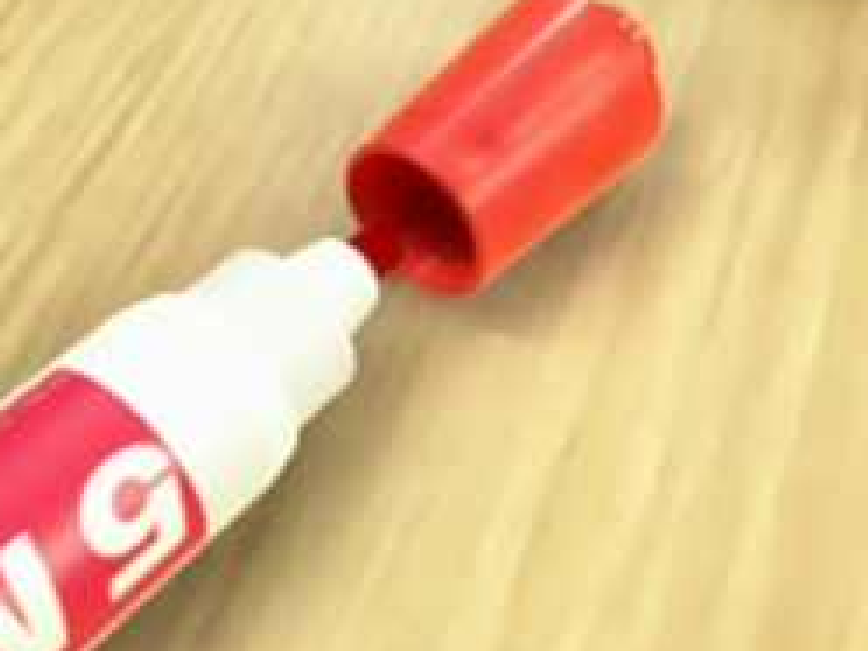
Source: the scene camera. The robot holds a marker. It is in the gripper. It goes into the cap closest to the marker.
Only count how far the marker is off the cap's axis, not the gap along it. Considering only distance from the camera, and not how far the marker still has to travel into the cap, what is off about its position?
It is too close to the camera
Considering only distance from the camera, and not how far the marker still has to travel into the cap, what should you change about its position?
Move it farther from the camera
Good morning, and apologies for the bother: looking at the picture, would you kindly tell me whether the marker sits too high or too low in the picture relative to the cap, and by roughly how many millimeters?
Too high, by 1.0 mm
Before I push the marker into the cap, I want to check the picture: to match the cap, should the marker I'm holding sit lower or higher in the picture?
lower
